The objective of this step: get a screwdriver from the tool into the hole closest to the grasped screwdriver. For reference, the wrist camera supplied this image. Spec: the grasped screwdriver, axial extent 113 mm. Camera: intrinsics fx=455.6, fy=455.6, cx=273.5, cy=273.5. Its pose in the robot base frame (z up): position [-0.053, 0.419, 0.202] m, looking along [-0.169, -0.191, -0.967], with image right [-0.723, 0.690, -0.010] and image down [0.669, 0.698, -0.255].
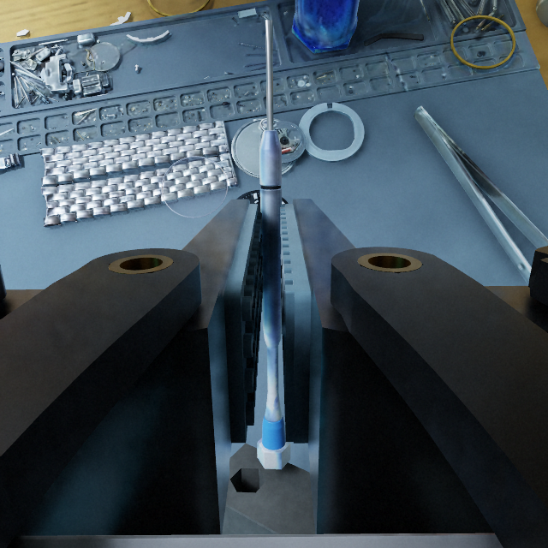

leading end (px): (273, 459)
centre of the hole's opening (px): (248, 480)
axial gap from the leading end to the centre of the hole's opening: 4.6 mm
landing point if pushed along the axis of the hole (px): (274, 472)
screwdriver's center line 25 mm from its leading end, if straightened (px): (271, 384)
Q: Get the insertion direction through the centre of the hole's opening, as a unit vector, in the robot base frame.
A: [0.56, 0.61, -0.56]
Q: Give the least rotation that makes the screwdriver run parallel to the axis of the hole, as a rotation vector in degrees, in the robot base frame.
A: [0, 1, 1]
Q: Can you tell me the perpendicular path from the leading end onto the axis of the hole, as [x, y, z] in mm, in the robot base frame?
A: [6.6, -3.9, 2.4]
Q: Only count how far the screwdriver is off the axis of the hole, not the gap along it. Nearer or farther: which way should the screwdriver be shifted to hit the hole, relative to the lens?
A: Nearer
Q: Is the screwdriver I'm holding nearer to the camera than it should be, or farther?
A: It's farther than it should be.
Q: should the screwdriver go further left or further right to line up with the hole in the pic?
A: further left
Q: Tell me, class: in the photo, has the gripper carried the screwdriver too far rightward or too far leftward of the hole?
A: It has carried it too far rightward.
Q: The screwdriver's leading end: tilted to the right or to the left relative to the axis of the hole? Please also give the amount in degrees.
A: 1 deg left
